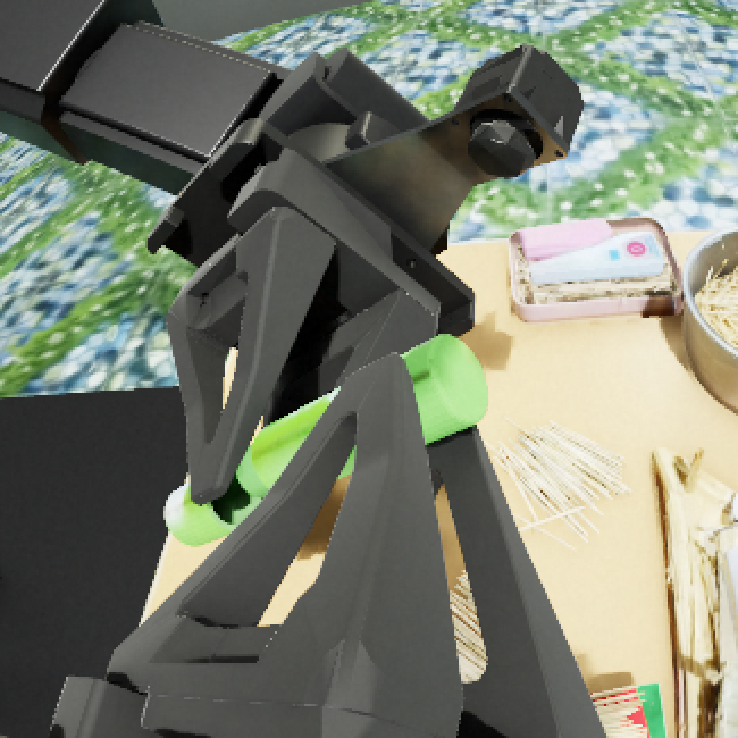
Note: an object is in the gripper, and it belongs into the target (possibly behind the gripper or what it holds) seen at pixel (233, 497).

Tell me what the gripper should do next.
Move the object 3.5 mm down in the image and 2.2 mm toward the camera. Then guide it straight in.
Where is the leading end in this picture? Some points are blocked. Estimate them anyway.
x=258, y=471
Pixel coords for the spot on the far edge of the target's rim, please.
x=254, y=487
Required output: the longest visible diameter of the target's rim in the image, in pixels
58 px
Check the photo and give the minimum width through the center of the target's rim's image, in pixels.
47 px
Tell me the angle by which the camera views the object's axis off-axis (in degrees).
40°
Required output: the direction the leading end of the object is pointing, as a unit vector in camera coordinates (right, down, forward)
[-0.63, 0.30, 0.72]
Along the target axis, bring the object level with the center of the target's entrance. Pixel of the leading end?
x=234, y=483
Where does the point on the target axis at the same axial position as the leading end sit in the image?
x=258, y=486
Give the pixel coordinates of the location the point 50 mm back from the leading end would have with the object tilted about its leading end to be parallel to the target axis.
x=391, y=405
